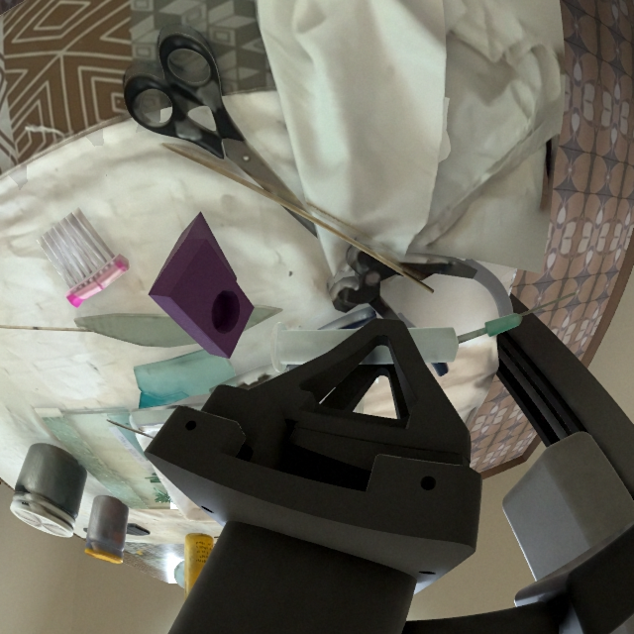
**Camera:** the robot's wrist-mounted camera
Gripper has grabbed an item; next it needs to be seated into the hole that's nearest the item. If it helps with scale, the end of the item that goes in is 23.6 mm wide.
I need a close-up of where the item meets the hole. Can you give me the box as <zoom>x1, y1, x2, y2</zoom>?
<zoom>180, 180, 520, 520</zoom>
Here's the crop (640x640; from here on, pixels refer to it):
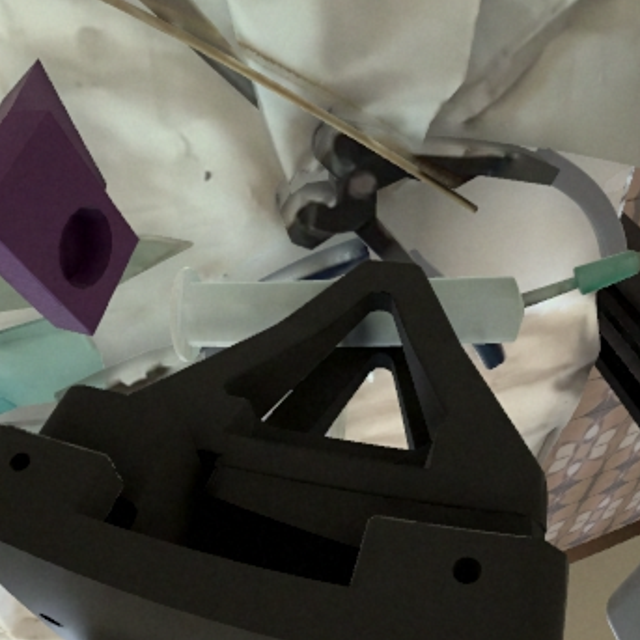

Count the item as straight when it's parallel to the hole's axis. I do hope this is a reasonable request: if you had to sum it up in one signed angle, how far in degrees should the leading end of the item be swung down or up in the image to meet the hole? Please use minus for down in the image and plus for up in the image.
+9°

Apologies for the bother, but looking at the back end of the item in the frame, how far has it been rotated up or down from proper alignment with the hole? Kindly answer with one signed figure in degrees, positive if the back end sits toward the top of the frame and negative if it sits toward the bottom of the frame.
+9°

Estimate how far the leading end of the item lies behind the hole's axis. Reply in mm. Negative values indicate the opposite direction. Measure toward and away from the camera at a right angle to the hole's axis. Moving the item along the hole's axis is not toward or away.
-8.2

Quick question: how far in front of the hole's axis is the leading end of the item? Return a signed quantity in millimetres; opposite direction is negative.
+8.2

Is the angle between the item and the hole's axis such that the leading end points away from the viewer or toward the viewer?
Toward

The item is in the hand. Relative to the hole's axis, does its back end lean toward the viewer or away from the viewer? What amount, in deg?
11 degrees away

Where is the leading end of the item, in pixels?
(185, 314)

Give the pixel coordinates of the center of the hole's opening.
(86, 247)

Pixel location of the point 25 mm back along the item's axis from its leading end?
(283, 313)

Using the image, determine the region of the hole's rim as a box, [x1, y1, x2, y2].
[58, 206, 111, 288]

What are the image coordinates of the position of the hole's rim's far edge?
(111, 252)

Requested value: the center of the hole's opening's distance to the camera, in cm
18.6 cm

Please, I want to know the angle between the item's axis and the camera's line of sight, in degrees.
71

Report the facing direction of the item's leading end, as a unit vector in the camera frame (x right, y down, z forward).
[-0.98, 0.03, 0.21]

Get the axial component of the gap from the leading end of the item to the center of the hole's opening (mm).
41.8

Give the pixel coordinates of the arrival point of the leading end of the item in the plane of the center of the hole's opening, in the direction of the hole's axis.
(61, 291)

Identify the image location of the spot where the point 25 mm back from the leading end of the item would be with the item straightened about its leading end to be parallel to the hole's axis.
(276, 330)
